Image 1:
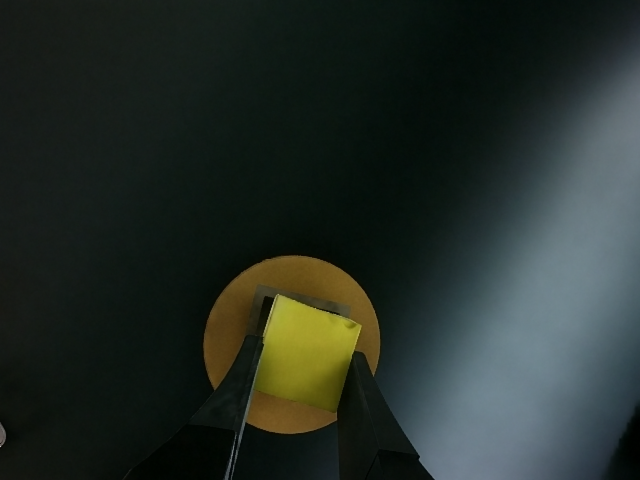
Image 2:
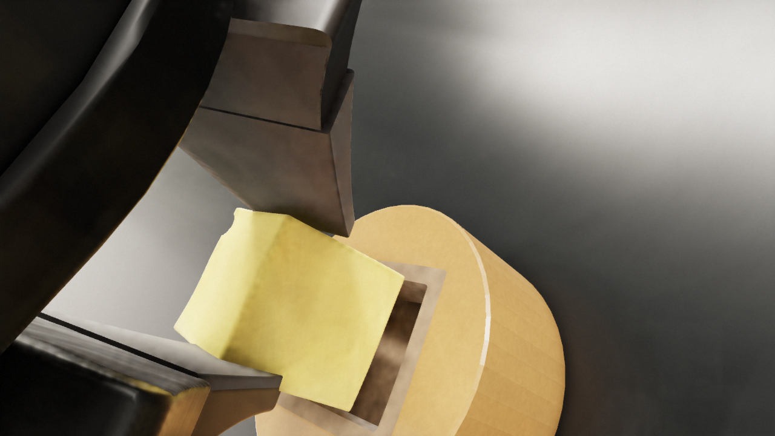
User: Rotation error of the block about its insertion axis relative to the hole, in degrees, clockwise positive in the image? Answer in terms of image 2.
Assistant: +5

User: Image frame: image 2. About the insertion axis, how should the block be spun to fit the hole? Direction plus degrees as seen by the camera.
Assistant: CCW 5°

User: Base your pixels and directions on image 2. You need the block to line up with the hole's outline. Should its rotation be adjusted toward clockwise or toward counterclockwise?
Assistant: It should be adjusted toward counterclockwise.

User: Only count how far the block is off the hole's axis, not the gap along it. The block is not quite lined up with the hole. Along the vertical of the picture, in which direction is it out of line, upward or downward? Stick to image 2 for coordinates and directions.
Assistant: Upward

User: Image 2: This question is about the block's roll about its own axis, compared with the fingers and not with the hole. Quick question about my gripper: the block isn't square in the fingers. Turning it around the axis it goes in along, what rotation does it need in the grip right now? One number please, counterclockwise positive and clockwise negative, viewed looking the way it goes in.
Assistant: 6°

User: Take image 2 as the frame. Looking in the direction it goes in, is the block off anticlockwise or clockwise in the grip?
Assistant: clockwise

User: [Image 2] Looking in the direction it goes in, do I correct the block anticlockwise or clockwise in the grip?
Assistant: anticlockwise

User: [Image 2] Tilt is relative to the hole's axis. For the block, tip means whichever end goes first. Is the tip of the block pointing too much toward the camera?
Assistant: Yes

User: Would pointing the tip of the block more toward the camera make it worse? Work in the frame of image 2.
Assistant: Yes

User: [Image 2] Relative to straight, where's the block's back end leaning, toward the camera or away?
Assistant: It's leaning away from the camera.

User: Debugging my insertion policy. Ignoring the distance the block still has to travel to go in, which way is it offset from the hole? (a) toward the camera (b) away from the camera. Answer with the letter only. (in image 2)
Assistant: b

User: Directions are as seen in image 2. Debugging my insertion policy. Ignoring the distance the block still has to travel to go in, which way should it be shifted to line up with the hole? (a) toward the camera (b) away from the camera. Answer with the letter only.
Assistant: a

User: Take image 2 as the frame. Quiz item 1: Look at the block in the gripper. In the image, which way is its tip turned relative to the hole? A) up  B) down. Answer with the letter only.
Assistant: A

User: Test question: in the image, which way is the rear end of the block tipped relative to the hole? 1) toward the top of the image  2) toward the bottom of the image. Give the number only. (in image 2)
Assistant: 2

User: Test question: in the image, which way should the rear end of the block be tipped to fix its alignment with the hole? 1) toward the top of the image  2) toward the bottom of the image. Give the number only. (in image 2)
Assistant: 1
